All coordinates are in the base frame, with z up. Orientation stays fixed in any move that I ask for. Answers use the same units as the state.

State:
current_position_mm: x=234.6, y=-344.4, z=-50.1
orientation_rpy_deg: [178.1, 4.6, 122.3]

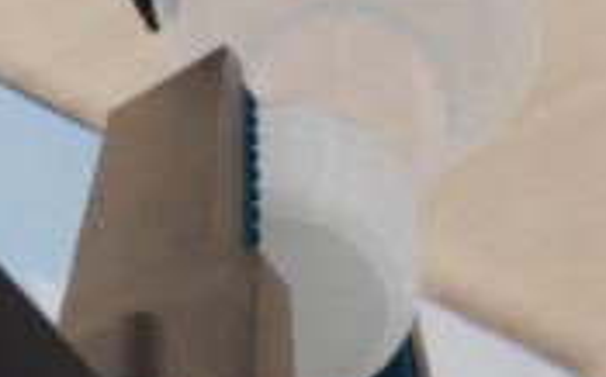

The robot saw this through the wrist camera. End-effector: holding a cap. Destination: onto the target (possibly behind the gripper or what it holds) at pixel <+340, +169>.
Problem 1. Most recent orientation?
[178.1, 4.6, 122.3]
